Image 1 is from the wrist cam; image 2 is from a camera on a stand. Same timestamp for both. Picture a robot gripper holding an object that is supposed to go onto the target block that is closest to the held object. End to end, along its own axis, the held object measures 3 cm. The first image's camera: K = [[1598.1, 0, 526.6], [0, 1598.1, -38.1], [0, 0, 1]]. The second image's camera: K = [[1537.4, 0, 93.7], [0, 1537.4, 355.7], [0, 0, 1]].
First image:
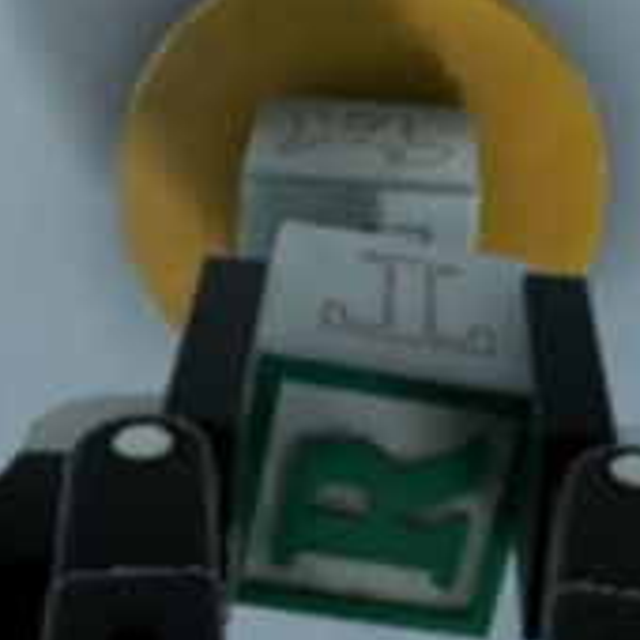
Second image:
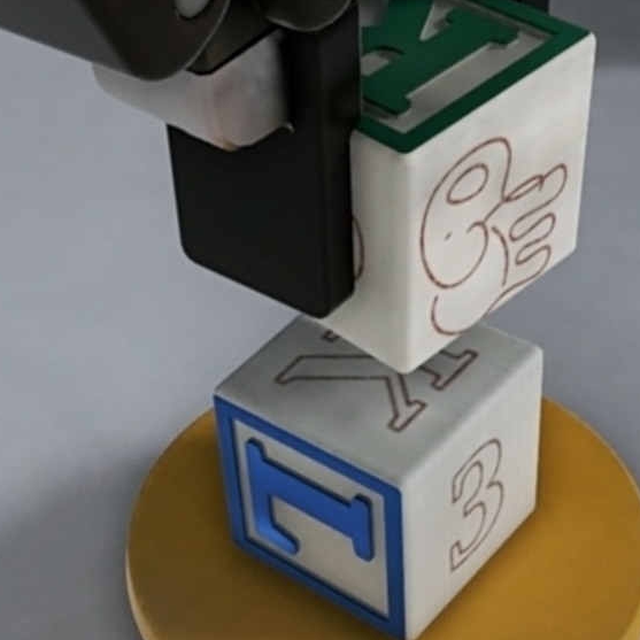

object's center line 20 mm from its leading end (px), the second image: x=396, y=122
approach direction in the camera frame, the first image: [-0.06, -0.25, 0.97]
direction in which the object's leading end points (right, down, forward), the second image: [0.13, 0.73, 0.67]
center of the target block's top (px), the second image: x=375, y=367
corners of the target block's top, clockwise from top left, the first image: x=239, y=172, x=482, y=187, x=462, y=403, x=228, y=391
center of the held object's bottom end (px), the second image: x=396, y=259
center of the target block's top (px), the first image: x=353, y=290
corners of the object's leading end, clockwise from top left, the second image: x=220, y=266, x=389, y=156, x=579, y=252, x=405, y=382

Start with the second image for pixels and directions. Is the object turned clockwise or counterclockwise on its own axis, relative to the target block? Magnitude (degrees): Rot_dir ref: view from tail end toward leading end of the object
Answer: 7° clockwise

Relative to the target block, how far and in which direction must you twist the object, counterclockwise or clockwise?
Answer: Twist it 7° counterclockwise.
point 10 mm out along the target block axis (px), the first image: x=350, y=327
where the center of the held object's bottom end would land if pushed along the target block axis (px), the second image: x=399, y=348
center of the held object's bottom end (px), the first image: x=386, y=350
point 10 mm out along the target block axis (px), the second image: x=373, y=306

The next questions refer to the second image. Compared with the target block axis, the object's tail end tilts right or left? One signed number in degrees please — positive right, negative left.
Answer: 1
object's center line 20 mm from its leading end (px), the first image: x=381, y=445

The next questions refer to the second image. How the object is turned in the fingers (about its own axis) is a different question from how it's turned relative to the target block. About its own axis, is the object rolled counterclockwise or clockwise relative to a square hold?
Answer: clockwise

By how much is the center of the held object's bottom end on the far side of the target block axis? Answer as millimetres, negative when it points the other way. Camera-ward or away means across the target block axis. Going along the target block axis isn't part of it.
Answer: 3

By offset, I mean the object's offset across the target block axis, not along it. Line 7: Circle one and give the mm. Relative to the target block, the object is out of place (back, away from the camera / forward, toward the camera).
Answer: Back, away from the camera, 3 mm
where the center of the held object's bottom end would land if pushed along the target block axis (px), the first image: x=388, y=295

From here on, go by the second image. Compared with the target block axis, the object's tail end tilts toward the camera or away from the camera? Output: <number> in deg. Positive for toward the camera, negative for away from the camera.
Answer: 1

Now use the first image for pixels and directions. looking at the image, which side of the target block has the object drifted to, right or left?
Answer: right

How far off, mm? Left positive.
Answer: -4 mm
